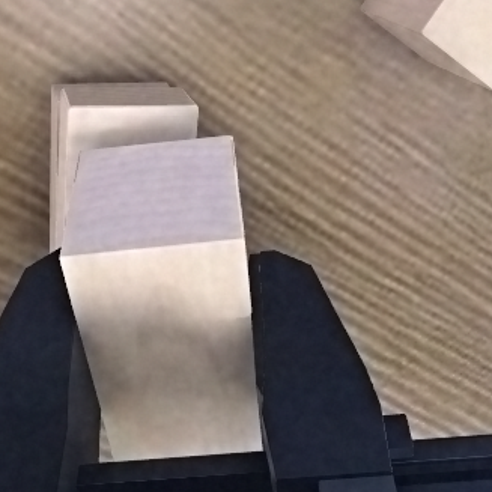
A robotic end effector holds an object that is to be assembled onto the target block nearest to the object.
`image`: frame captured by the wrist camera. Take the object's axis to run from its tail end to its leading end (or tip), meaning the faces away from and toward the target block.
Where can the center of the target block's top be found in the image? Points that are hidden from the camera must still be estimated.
(127, 235)
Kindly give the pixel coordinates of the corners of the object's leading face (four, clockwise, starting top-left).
(78, 149), (232, 133), (253, 350), (127, 362)
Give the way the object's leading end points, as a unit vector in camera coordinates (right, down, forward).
[-0.03, -0.50, 0.87]
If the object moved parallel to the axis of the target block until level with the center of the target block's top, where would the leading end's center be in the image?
(161, 233)
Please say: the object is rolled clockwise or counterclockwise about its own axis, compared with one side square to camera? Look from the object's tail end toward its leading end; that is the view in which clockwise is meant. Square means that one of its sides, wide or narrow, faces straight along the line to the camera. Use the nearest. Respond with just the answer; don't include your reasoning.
Counterclockwise
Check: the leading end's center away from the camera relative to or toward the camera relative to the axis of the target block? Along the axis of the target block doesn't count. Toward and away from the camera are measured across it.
Away
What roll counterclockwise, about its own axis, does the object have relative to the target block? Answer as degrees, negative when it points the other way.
13
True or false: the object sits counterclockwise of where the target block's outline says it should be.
True.
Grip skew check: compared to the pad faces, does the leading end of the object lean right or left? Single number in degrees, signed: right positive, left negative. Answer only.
-1
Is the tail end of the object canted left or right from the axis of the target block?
Left
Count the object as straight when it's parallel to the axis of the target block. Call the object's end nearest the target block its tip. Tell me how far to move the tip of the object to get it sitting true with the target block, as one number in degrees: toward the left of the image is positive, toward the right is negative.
18°
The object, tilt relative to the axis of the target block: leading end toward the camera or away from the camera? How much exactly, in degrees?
Toward, 9 degrees
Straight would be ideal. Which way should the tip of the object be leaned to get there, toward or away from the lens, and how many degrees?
Away from the lens, 9°
